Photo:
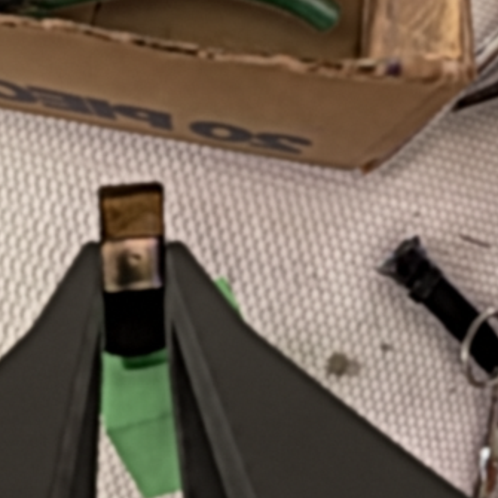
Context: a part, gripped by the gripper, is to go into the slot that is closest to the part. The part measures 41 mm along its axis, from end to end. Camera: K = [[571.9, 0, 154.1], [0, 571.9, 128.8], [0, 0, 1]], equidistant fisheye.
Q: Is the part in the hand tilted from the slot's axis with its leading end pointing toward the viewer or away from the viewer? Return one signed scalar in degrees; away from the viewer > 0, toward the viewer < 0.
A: +4.7
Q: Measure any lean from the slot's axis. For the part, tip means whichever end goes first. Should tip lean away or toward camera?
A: toward
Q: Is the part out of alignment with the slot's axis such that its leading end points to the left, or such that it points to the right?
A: left
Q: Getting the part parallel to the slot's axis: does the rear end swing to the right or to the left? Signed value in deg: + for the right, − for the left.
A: -14.2
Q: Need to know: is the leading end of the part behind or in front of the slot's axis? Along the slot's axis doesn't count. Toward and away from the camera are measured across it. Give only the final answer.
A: in front
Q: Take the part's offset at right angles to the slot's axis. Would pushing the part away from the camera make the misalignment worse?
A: No
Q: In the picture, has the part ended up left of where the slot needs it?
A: Yes
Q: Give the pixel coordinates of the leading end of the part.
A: [137, 352]
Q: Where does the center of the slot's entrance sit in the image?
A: [168, 349]
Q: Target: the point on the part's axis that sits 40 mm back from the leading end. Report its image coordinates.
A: [130, 189]
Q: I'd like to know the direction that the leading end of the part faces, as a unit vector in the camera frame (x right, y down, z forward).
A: [0.01, 0.92, 0.39]
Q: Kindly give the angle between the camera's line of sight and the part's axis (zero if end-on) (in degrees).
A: 44.8 degrees
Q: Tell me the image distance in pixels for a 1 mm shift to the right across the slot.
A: 4.4
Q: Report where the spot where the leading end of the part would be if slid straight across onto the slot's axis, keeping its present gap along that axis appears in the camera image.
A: [161, 331]
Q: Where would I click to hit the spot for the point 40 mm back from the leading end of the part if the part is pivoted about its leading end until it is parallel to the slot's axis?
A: [73, 195]
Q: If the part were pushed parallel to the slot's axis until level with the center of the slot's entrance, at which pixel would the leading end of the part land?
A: [144, 370]
